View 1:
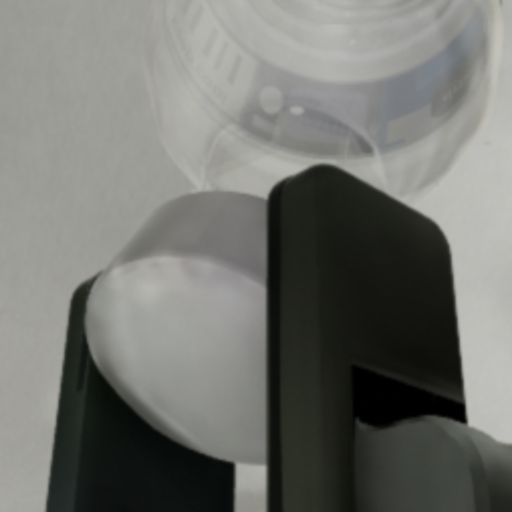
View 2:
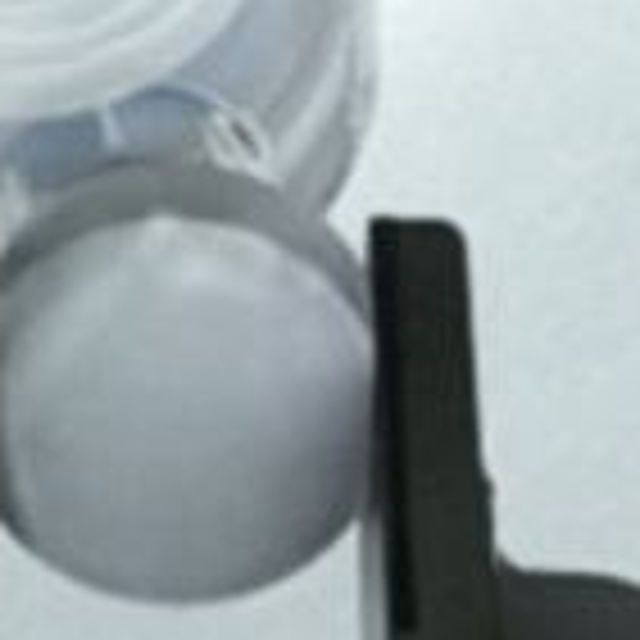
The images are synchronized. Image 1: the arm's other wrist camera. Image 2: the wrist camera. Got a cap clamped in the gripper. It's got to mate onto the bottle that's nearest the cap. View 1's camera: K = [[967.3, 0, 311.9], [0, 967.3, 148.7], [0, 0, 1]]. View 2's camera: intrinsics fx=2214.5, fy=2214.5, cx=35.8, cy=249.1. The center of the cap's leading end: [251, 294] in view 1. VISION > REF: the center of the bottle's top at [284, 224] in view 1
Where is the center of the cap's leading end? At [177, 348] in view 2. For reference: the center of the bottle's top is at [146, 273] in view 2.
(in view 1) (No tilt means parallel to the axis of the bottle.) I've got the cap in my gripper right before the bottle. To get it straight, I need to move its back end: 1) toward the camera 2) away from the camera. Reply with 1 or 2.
1

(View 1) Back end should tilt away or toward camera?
toward

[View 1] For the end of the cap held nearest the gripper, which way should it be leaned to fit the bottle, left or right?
right

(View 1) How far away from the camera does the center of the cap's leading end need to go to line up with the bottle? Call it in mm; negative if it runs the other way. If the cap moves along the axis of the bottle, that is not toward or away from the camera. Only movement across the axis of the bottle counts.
1.6

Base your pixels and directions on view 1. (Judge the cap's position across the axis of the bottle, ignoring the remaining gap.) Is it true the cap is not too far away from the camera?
Yes
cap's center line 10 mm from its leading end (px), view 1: [216, 356]
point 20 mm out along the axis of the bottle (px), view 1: [261, 333]
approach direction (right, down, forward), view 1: [0.10, -0.53, 0.84]
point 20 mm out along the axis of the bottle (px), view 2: [187, 408]
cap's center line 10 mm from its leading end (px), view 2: [172, 409]
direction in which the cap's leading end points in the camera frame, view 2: [0.09, -0.37, 0.92]
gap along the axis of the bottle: 15.9 mm
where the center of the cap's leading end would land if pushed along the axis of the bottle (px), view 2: [144, 245]
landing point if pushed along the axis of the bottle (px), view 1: [271, 211]

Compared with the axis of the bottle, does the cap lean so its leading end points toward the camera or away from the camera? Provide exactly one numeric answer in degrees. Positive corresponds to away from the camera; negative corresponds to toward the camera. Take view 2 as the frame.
9

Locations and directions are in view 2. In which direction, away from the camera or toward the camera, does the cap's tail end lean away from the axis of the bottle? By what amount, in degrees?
toward, 9 deg
